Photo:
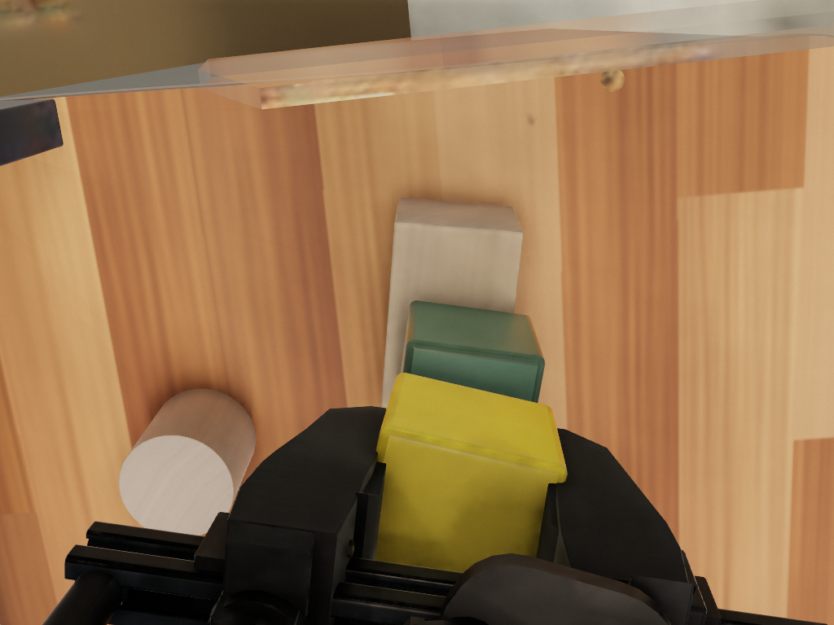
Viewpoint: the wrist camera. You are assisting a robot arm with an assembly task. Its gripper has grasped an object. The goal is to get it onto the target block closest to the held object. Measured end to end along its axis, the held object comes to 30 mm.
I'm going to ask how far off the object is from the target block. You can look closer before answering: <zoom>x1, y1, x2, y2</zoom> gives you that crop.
<zoom>330, 305, 650, 625</zoom>
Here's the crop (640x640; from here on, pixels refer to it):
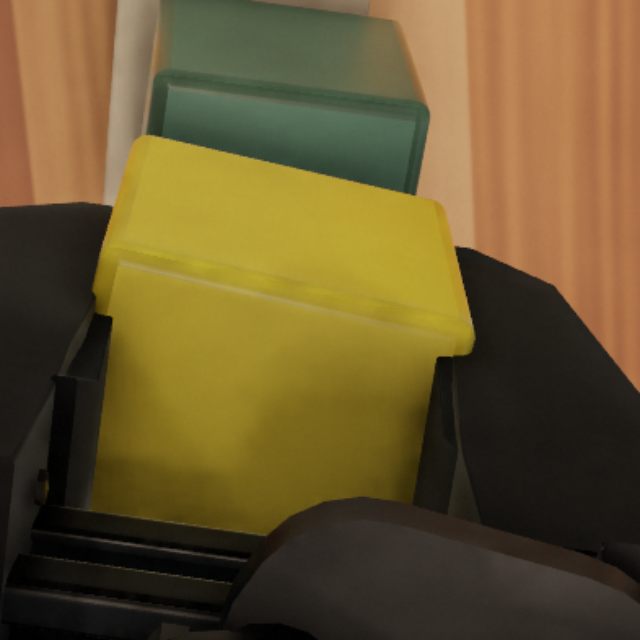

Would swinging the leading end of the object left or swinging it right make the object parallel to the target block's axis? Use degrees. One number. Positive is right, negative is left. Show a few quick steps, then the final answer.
Leading end at (257, 305)
30 mm back along its center line: (249, 451)
If it were straight, that would be at (268, 480)
The difference has a component of 15.9 px left
At about 13.21 px/mm, that's 15.9 / 13.21 = 1.2 mm
Its tail end leans asin(1.2 / 30) = 2° that way, so its leading end points right
Answer: -2

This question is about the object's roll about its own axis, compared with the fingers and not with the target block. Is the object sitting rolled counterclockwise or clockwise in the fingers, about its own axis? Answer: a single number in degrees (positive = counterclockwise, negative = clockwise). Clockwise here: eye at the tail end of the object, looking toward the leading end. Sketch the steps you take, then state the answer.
Across its leading end, its midline runs from (104, 270) to (411, 341)
Square in the fingers, that would run from (101, 284) to (414, 327)
So it's rolled about 6° clockwise
Answer: -6

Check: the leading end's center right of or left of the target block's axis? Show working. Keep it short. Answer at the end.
Leading end at (257, 305), target block at (273, 221)
Gap along the axis ≈ 19.7 mm
Pushed straight on, it lands at (252, 219)
Its miss has a component of 21.1 px left
Scale that way ≈ 9.89 px/mm
Offset = 21.1 / 9.89 = 2.1 mm
Answer: Left

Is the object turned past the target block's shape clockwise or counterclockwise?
clockwise

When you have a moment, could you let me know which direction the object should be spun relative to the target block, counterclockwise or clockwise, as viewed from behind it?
Counterclockwise

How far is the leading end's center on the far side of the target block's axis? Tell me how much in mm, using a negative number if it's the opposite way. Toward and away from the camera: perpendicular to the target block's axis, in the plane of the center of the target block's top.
-0.3

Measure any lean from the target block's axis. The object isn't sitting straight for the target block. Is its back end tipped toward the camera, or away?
Toward

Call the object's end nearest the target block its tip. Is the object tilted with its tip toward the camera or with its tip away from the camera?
It's tilted 5° with its tip away from the camera.
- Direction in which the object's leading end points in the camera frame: [0.06, -0.22, 0.97]
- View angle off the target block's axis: 23°
